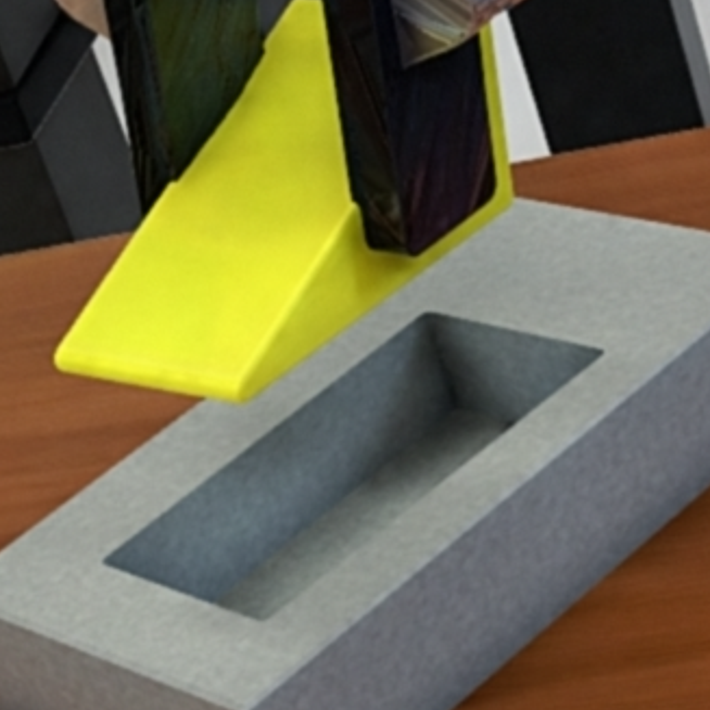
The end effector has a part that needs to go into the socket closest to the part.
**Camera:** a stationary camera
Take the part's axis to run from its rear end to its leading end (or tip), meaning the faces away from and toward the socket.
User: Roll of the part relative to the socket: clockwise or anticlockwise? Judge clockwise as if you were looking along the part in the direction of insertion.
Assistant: anticlockwise
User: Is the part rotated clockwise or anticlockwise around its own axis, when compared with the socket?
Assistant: anticlockwise
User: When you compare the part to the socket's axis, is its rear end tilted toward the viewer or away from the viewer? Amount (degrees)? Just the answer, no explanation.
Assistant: 2 deg away
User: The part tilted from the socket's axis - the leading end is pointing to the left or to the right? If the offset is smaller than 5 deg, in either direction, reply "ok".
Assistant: left
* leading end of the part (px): (292, 287)
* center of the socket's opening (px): (354, 456)
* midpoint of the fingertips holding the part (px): (320, 216)
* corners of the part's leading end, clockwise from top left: (53, 375), (328, 182), (517, 204), (249, 411)
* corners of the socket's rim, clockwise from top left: (97, 562), (426, 310), (607, 350), (269, 624)
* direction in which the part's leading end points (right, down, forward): [0.18, 0.89, 0.41]
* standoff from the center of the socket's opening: 25.6 mm
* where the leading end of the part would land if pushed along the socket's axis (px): (349, 457)
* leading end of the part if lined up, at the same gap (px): (296, 286)
